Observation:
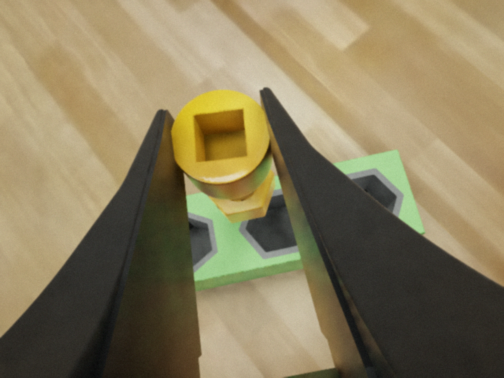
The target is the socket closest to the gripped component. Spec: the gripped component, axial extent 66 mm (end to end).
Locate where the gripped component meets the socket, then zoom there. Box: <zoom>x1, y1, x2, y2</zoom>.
<zoom>120, 60, 370, 310</zoom>
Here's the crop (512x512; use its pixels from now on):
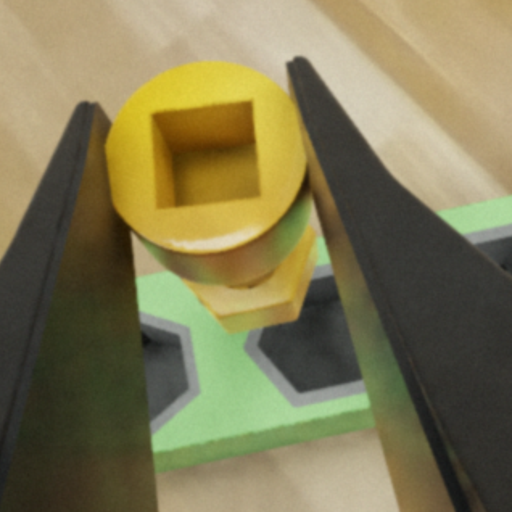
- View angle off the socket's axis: 13°
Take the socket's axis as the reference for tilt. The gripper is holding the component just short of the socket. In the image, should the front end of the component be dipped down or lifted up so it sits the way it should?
down
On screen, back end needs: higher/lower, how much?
Higher, 2°
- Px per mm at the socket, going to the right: 4.1
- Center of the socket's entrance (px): (319, 332)
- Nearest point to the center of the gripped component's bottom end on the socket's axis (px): (313, 299)
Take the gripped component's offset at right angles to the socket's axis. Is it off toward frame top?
Yes
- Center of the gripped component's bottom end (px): (251, 270)
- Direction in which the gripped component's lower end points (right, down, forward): [0.08, 0.25, 0.96]
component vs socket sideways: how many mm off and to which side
13 mm, left
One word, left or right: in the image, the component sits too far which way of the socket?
left
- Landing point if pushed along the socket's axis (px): (266, 307)
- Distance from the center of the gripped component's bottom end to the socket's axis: 15 mm
